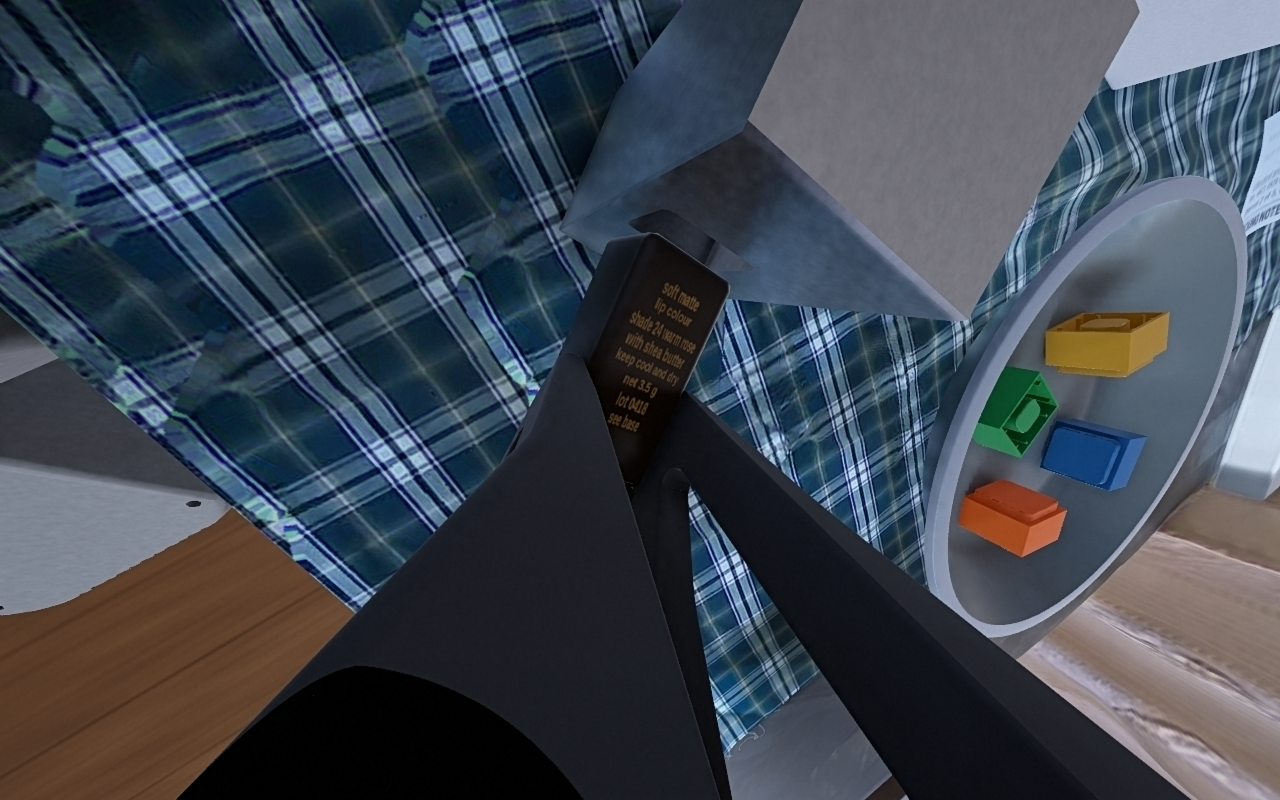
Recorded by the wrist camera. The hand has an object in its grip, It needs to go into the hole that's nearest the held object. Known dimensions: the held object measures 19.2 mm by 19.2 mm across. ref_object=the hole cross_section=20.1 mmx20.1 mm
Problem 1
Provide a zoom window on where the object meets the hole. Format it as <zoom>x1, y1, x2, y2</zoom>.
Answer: <zoom>510, 170, 820, 480</zoom>
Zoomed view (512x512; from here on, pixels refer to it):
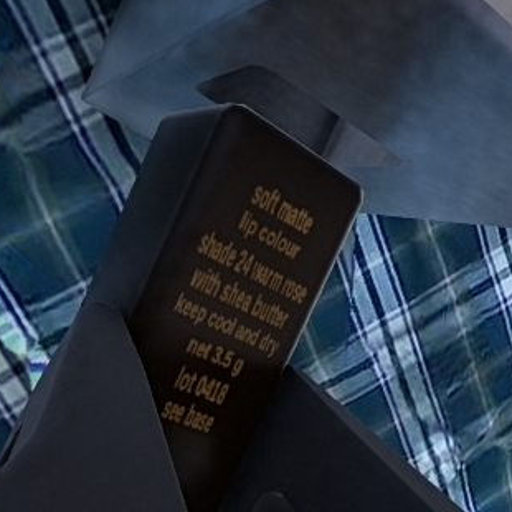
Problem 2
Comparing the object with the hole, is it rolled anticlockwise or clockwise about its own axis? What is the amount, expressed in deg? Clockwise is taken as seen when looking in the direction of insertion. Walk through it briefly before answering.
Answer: Across its leading end, its midline runs from (196, 101) to (324, 185)
Matched to the hole, that would run from (193, 101) to (328, 185)
So it's rolled about 5° clockwise
Final answer: Clockwise, 5 degrees
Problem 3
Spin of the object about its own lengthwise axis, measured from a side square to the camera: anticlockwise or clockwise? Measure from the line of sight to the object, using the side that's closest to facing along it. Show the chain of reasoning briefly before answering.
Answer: Across its leading end, its midline runs from (196, 101) to (324, 185)
Square to the camera, that would run from (188, 108) to (339, 182)
So it's rolled about 27° clockwise
Final answer: Clockwise
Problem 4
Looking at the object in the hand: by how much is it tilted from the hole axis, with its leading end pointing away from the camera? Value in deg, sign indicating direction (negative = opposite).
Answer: 1
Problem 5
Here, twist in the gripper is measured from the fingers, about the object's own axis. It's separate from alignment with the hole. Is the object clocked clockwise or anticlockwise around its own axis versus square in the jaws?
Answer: Clockwise
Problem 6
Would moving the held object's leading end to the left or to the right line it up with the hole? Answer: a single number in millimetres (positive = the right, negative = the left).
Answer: 2.0
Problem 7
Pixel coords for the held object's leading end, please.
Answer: (264, 145)
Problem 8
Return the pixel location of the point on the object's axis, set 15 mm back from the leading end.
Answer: (209, 268)
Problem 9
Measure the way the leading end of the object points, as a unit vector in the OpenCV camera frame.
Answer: [0.42, -0.91, -0.09]
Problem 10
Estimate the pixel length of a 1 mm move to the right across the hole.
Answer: 8.9
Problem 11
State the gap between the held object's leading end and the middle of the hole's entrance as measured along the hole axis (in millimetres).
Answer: 3.6 mm
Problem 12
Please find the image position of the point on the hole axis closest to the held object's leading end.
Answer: (279, 154)
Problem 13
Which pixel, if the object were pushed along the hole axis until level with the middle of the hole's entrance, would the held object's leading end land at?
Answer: (278, 115)
